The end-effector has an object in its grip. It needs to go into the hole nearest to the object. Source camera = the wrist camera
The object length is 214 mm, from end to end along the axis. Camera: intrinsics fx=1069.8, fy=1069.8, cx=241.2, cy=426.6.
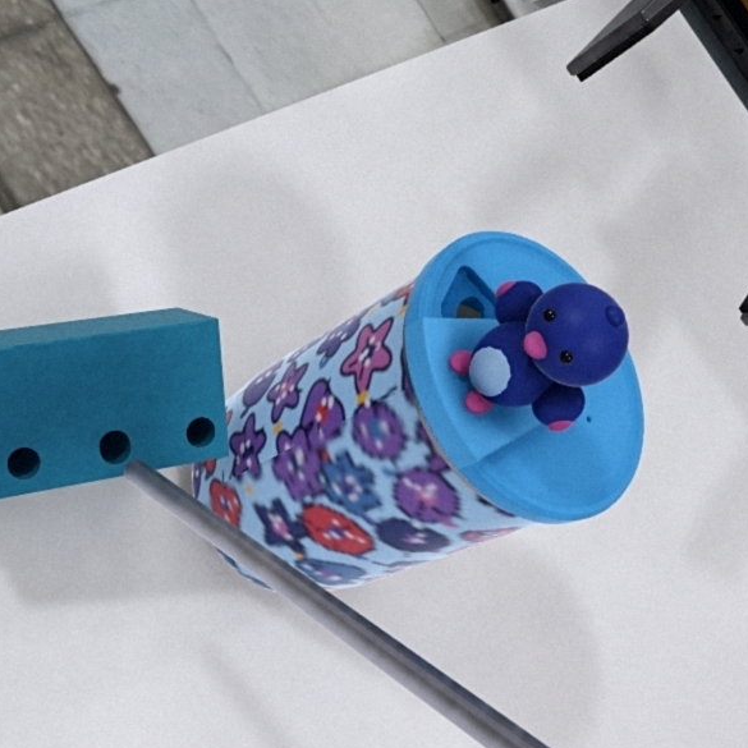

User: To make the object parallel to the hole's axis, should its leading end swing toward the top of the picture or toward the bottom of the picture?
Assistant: Down
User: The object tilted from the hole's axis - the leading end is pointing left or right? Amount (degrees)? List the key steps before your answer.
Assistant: Leading end at (134, 470)
50 mm back along its center line: (251, 547)
If it were straight, that would be at (209, 527)
The difference has a component of 45.2 px right
At about 4.54 px/mm, that's 45.2 / 4.54 = 10.0 mm
Its rear end leans asin(10.0 / 50) = 12° that way, so its leading end points left
Answer: 12 degrees left
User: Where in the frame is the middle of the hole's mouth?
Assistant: (115, 447)
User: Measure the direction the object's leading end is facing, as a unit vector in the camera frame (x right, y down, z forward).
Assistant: [-0.57, -0.29, 0.77]
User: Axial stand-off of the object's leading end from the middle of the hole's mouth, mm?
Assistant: 24.9 mm
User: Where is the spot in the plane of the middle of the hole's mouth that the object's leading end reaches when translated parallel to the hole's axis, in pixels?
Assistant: (105, 448)
